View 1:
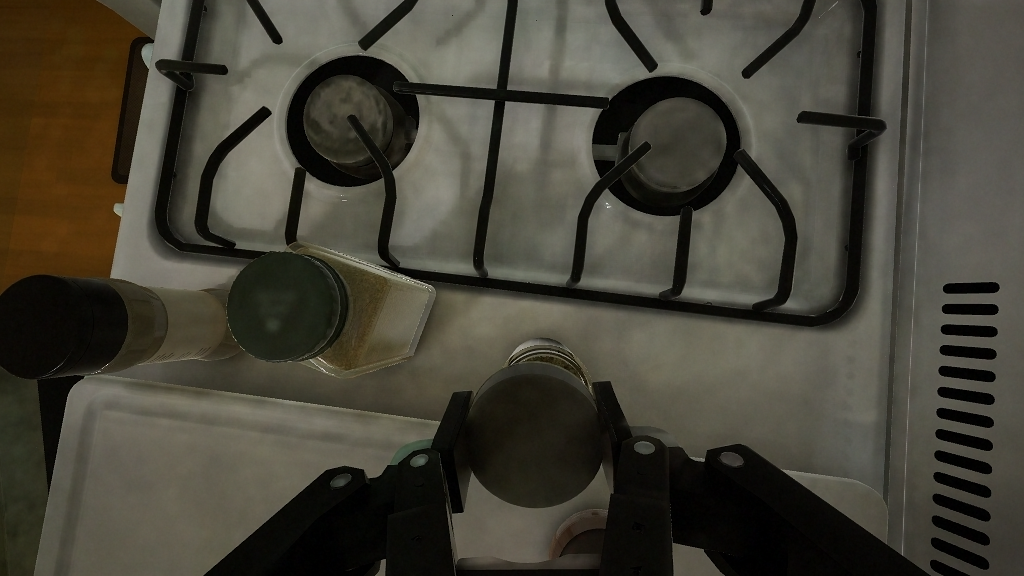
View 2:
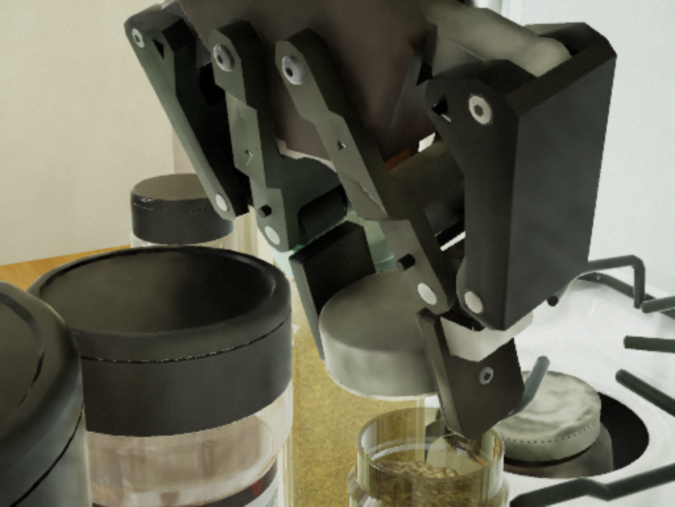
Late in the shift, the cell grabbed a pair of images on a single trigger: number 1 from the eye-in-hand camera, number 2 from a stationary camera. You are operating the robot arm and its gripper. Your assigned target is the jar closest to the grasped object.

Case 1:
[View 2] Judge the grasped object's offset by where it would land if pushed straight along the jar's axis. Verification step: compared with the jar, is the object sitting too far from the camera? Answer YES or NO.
YES

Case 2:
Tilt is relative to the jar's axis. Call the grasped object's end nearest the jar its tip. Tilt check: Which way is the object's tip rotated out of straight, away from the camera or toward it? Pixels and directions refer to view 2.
The tip is rotated 7° away from the camera.

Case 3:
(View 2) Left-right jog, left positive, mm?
-5.1 mm

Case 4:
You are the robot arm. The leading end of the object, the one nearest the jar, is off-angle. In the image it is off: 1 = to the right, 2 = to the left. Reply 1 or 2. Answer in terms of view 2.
1

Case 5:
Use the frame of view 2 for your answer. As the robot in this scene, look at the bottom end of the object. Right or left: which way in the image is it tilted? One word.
right
